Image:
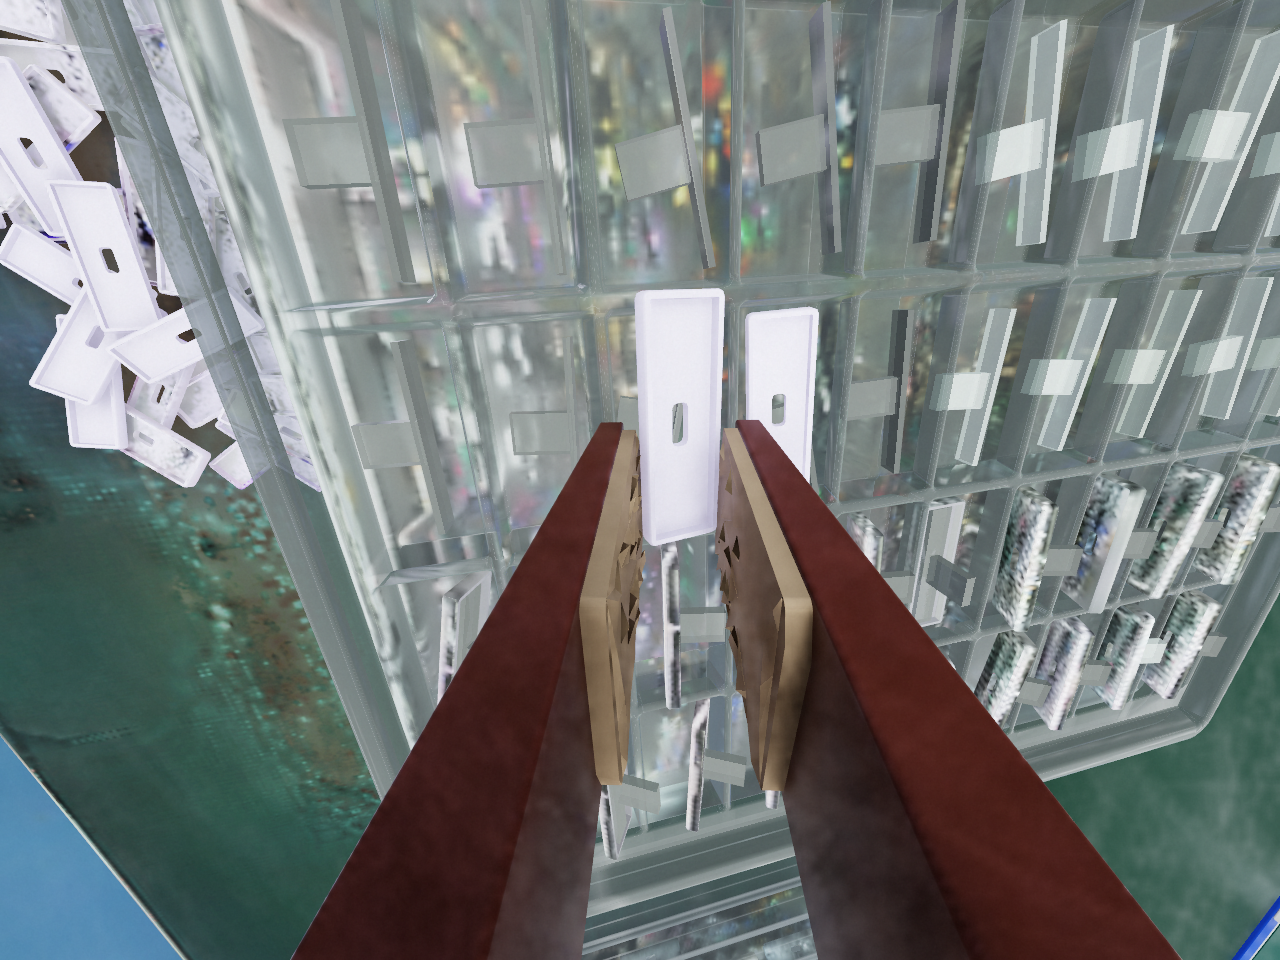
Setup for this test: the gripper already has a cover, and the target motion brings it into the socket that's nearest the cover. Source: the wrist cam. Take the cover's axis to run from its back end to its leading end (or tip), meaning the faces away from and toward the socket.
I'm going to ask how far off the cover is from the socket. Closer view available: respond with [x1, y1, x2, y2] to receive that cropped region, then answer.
[360, 110, 910, 660]
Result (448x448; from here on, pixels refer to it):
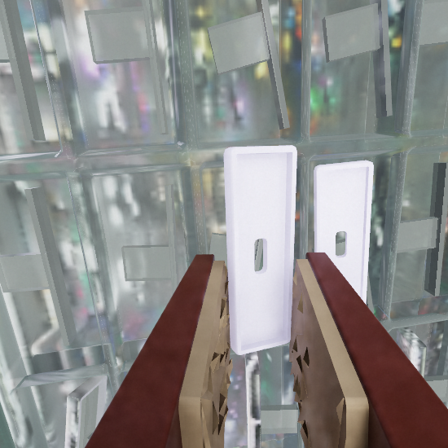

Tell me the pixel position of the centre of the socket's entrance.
(255, 259)

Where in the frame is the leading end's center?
(256, 254)

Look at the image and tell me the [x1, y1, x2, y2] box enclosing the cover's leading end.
[222, 145, 287, 349]

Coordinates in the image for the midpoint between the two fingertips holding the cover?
(259, 312)

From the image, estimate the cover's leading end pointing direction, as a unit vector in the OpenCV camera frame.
[-0.39, -0.32, 0.86]

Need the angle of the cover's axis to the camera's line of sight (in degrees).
31

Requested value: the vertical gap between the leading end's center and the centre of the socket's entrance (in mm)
13.2

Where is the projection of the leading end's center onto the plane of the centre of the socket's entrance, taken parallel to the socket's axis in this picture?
(239, 240)

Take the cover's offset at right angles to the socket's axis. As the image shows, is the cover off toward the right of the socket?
No

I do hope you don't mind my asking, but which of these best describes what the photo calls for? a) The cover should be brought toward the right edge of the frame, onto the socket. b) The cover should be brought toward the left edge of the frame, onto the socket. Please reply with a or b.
a

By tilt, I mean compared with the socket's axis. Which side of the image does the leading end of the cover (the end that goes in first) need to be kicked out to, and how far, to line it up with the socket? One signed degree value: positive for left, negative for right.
-11°

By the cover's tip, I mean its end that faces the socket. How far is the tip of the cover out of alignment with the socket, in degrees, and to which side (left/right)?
11 degrees, left

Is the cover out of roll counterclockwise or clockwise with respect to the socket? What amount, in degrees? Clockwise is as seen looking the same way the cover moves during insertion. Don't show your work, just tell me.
1° clockwise

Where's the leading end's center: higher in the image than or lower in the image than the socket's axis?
Higher
